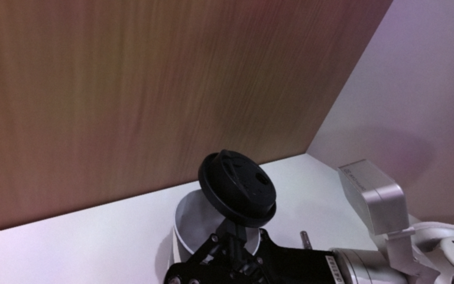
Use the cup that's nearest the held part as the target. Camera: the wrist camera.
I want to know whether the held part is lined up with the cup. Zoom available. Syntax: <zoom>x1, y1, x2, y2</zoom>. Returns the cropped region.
<zoom>100, 84, 300, 284</zoom>
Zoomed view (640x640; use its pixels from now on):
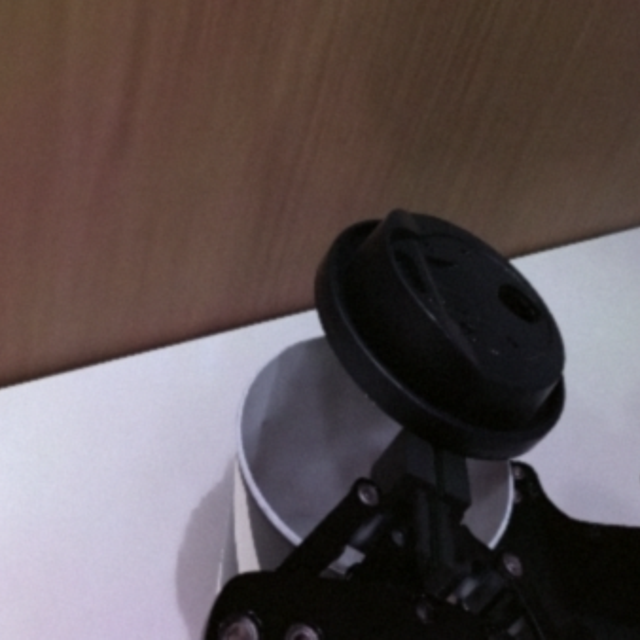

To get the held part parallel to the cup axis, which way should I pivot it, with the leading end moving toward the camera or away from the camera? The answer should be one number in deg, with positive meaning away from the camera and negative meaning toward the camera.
-1

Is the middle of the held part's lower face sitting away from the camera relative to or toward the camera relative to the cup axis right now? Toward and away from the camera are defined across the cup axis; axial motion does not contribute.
away

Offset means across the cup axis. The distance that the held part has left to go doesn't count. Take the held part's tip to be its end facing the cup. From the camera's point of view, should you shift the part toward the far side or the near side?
The near side
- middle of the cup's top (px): (381, 431)
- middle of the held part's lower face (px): (437, 330)
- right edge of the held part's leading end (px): (549, 412)
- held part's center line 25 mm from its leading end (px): (480, 277)
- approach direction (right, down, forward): [-0.33, 0.87, 0.37]
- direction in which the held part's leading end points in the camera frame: [-0.51, 0.76, 0.40]
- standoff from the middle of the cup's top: 26.5 mm
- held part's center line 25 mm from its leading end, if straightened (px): (465, 268)
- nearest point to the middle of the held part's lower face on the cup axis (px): (409, 367)
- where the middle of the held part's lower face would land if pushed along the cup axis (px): (410, 389)
